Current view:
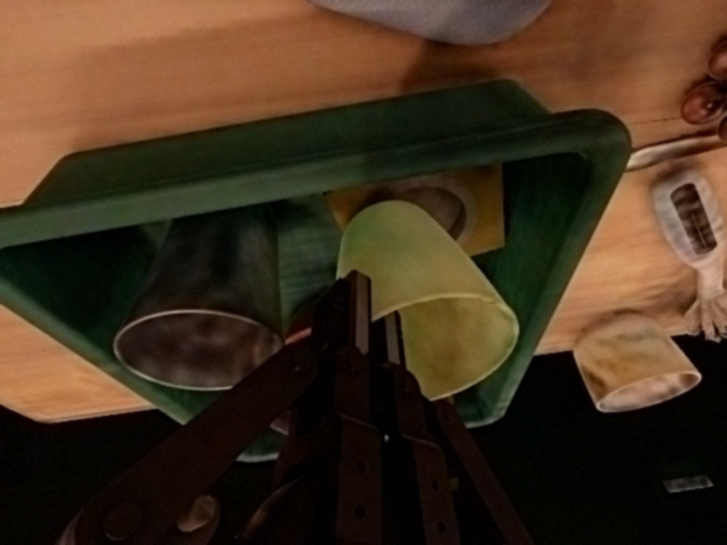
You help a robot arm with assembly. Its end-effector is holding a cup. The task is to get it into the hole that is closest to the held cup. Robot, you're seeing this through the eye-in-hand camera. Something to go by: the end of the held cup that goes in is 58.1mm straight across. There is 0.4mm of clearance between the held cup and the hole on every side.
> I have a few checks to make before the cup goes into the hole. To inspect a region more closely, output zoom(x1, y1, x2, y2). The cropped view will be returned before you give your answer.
zoom(250, 140, 560, 450)
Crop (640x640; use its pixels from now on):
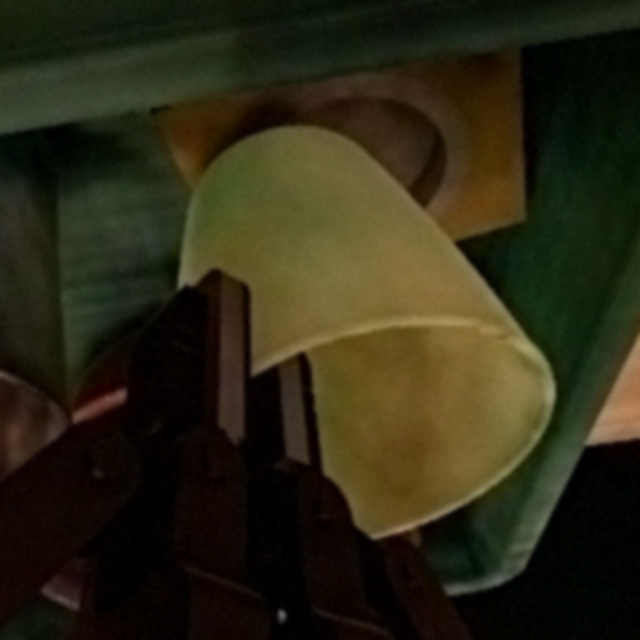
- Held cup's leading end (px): (282, 203)
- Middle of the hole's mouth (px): (344, 182)
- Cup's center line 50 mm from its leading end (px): (326, 335)
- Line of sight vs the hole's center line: 45.0°
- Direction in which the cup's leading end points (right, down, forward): [-0.16, -0.68, 0.71]
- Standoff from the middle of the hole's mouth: 4.7 mm
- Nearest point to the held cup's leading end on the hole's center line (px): (347, 193)
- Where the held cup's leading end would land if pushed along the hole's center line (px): (280, 192)
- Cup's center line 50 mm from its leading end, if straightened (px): (316, 349)
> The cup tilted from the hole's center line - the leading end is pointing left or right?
Left
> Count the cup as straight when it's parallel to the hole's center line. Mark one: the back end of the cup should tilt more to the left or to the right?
left
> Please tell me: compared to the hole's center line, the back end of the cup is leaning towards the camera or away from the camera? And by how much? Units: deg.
Towards, 4.7°
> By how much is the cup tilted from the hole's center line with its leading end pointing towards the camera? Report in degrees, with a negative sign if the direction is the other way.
-4.7
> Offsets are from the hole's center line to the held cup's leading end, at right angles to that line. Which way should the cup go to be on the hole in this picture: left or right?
right
